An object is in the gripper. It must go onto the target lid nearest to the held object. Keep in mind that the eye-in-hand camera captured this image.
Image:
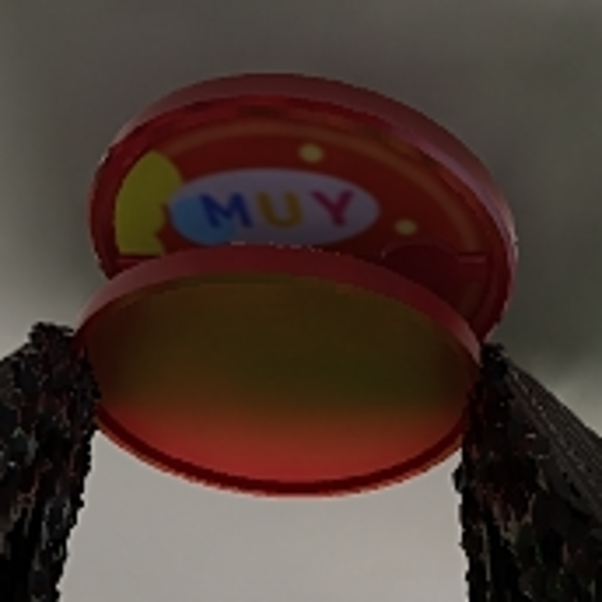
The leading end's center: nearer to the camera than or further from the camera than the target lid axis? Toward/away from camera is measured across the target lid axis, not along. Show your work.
Leading end at [276, 378], target lid at [293, 275]
Gap along the axis ≈ 5.3 mm
Pushed straight on, it lands at [284, 344]
Its miss has a component of 68.9 px further from the camera
Scale that way ≈ 4.98 px/mm
Offset = 68.9 / 4.98 = 13.8 mm
Answer: Further
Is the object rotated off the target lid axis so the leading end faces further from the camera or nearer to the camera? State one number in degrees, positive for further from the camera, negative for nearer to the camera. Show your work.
If it were straight, the object would be seen about 58° from end-on
It's seen about 56° from end-on
Its rear end leans 58 - 56 = 2° nearer to the camera, so its leading end points further from the camera
Answer: 2
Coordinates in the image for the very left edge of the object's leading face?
[74, 343]
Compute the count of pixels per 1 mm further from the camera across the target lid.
5.6
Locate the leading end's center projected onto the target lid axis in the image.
[285, 311]
